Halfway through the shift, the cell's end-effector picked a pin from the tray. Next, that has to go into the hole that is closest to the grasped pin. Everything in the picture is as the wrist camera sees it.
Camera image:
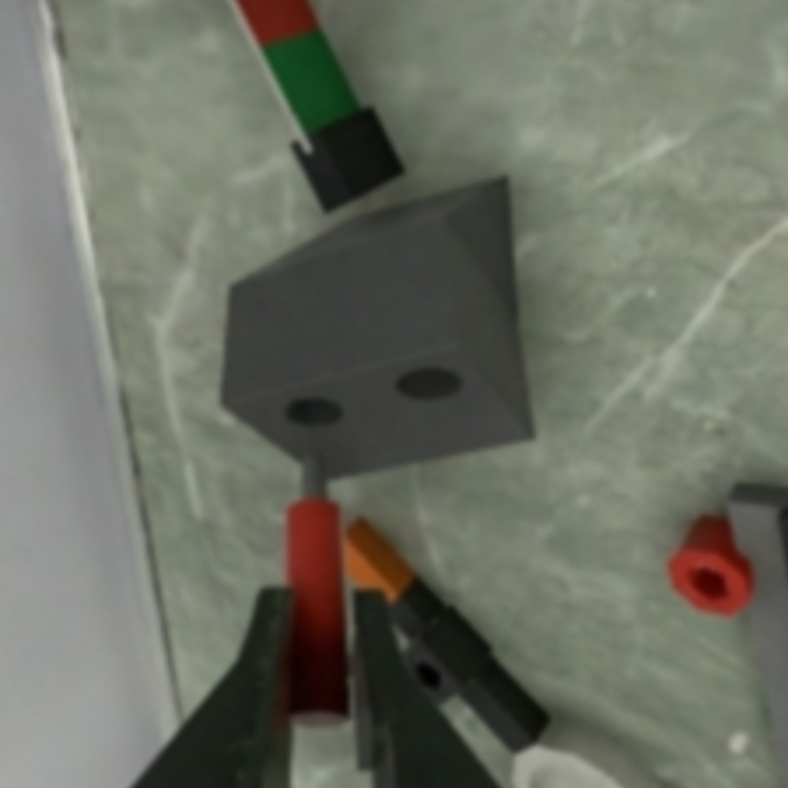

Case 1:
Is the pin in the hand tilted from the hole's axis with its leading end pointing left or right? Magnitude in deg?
left, 1.2°
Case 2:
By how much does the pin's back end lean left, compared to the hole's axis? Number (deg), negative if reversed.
-1.2
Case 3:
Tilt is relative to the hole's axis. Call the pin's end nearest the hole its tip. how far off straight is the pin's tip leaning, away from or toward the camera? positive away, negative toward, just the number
+3.9°
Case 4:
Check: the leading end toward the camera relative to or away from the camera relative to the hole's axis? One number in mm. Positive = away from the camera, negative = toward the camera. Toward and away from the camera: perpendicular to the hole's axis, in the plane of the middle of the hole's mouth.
2
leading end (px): [314, 456]
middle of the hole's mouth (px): [313, 412]
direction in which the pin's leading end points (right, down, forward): [-0.01, -0.76, 0.65]
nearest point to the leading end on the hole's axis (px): [313, 453]
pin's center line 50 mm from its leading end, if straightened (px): [311, 695]
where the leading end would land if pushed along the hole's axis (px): [314, 415]
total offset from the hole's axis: 2 mm
